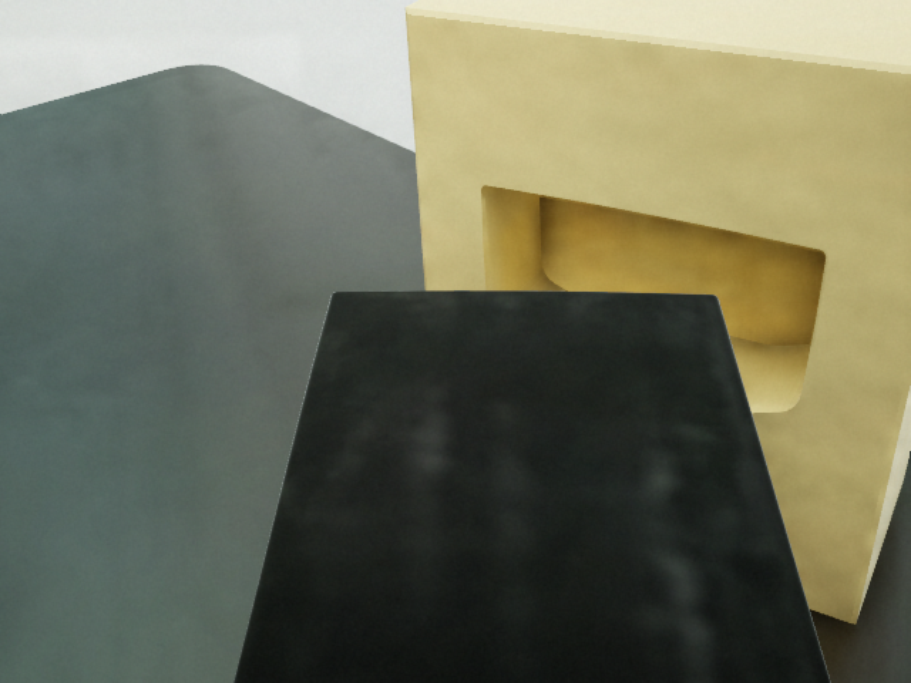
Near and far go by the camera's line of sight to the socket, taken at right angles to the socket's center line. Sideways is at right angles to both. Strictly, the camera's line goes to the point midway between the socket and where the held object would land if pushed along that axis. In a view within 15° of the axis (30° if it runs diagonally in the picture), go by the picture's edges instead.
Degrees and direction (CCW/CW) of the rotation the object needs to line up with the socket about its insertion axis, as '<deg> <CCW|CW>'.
2 CCW
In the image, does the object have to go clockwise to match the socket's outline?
No.
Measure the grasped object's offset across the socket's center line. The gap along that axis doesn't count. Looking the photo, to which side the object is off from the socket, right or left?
Left
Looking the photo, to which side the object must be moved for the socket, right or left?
Right
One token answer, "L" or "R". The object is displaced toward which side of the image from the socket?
L
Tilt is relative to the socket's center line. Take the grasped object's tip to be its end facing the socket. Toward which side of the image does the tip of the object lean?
Left
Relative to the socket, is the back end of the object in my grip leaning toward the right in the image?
Yes
